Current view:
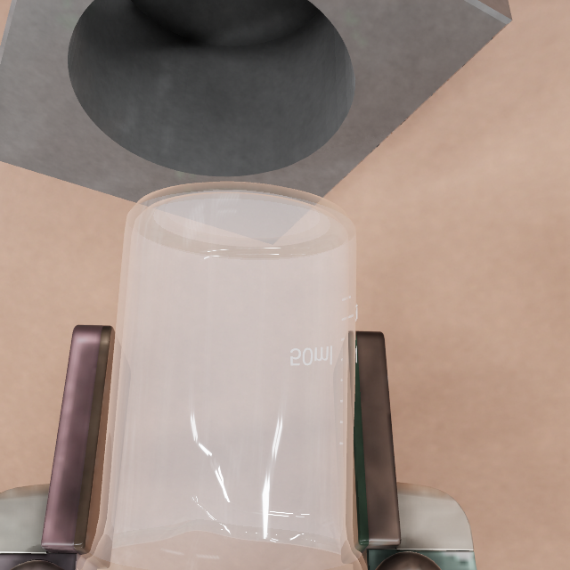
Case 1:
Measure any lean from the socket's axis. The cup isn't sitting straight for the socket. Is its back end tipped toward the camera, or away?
Away
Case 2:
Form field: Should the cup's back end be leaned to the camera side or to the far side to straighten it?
The back end should be leaned 17° to the camera side.
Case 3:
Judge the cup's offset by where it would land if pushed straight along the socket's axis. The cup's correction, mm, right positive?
-6.6 mm
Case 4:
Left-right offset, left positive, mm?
-6.6 mm
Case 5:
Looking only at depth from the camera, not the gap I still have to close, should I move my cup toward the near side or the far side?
Toward the near side.
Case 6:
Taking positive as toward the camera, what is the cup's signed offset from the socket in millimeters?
-20.4 mm
